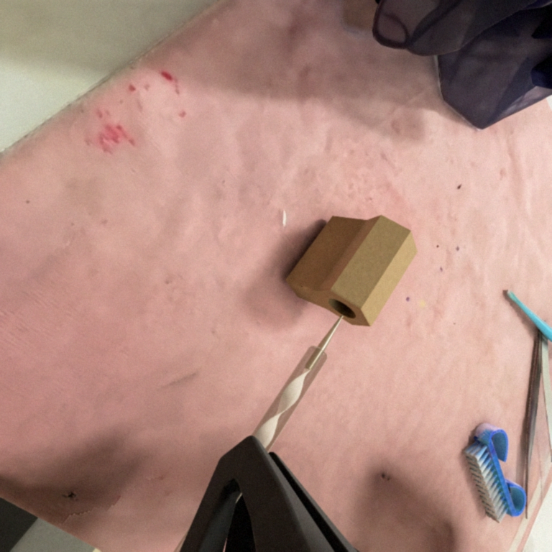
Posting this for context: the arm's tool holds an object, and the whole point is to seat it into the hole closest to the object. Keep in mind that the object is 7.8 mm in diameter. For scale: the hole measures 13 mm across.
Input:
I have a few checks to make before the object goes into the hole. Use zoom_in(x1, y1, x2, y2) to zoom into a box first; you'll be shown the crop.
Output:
zoom_in(280, 260, 400, 380)
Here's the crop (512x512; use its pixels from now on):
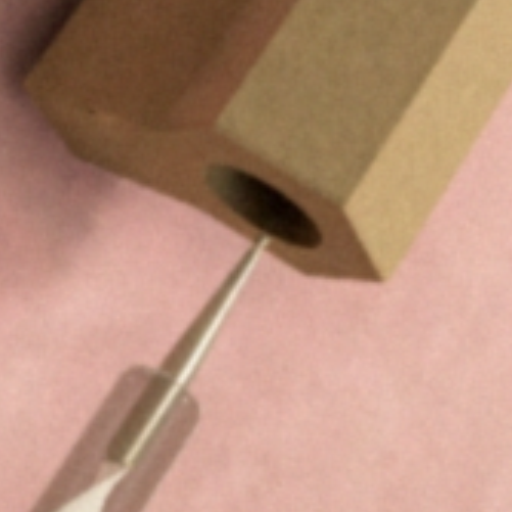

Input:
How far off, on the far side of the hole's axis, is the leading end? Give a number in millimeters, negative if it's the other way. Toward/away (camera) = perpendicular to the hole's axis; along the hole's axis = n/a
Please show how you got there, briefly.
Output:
Leading end at (265,234), hole at (262,206)
Gap along the axis ≈ 4.9 mm
Pushed straight in, it lands at (294,190)
Its miss has a component of 31.0 px towards the camera
Scale that way ≈ 3.5 px/mm
Offset = 31.0 / 3.5 = 8.9 mm
Answer: -8.9
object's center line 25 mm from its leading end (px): (114,467)
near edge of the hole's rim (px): (274,187)
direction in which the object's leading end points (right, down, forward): [0.57, -0.74, 0.36]
